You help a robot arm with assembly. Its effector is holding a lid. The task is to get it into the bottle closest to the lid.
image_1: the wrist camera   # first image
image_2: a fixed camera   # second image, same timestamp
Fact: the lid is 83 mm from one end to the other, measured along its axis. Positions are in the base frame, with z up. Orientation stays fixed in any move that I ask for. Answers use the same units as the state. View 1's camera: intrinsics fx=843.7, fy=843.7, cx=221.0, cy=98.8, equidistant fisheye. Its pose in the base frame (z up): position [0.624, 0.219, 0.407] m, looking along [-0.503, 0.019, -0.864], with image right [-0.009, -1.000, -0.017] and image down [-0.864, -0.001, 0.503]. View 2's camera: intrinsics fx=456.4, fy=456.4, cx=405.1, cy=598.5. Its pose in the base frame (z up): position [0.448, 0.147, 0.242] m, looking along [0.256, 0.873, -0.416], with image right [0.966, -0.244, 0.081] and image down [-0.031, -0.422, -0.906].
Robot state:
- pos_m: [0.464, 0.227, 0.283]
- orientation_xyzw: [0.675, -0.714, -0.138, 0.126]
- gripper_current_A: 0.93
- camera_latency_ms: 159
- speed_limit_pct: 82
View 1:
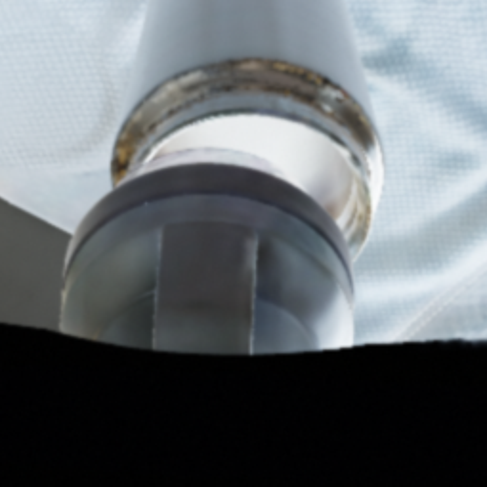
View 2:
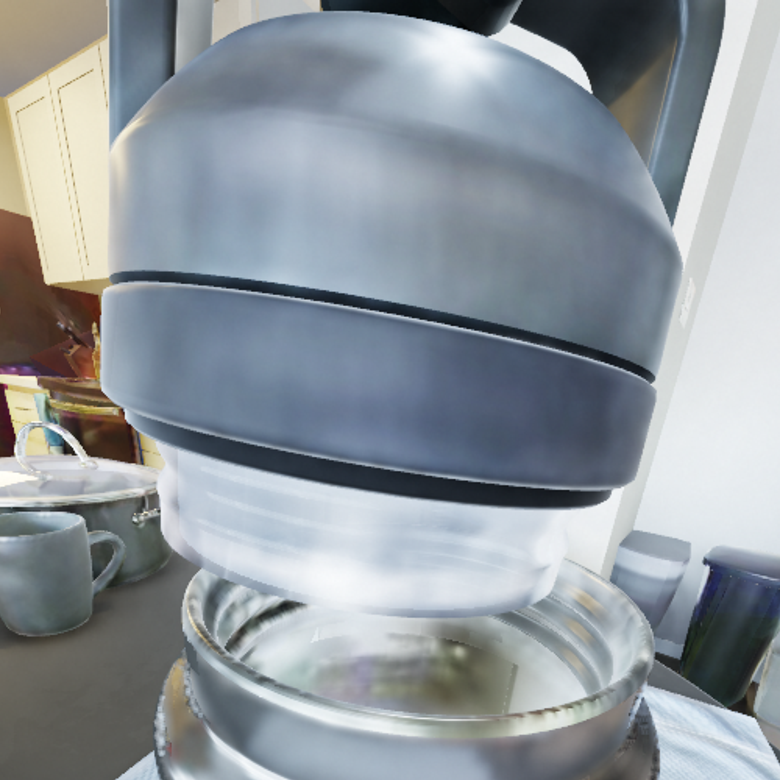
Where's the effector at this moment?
[0.464, 0.227, 0.283]
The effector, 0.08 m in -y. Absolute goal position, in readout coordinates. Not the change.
[0.464, 0.147, 0.283]
